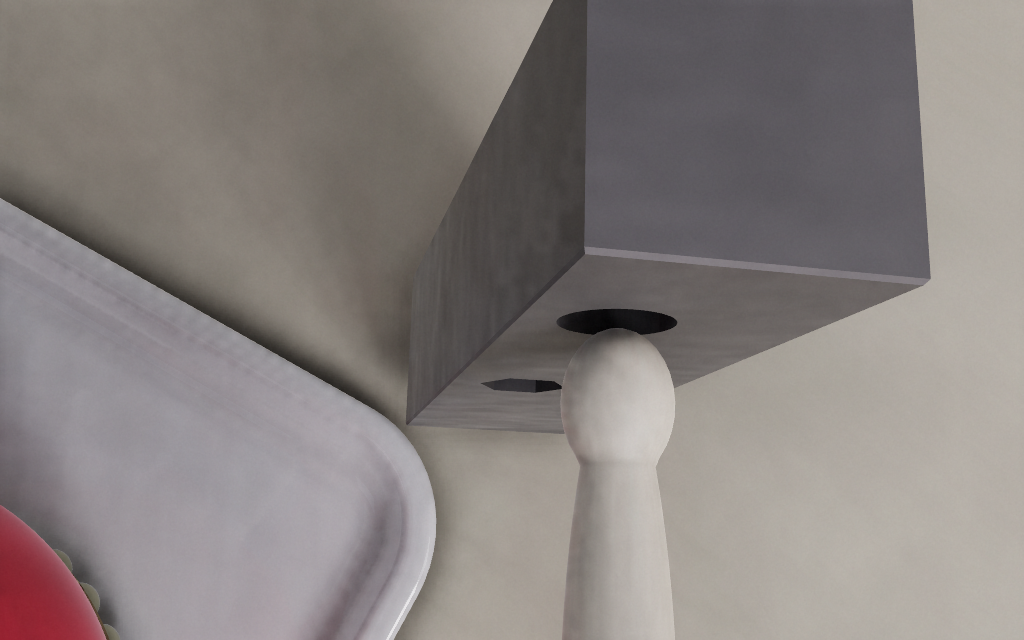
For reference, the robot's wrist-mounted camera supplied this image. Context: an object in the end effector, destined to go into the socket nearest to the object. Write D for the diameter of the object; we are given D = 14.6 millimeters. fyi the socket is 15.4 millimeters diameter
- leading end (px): (617, 329)
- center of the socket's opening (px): (616, 323)
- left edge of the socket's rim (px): (556, 322)
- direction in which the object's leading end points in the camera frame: [0.02, -0.97, 0.23]
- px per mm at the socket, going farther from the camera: 1.8
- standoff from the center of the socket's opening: 0.1 mm
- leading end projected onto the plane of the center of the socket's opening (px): (617, 328)
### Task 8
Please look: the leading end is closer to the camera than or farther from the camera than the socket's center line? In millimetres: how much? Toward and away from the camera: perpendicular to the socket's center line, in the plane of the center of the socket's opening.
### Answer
farther, 3.0 mm
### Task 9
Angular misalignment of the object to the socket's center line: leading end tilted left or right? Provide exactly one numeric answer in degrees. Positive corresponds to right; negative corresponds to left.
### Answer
-0.4
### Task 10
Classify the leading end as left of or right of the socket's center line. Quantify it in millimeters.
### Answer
right, 0.1 mm
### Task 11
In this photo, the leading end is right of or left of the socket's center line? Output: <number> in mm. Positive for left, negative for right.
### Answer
-0.1
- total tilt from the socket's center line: 0.6°
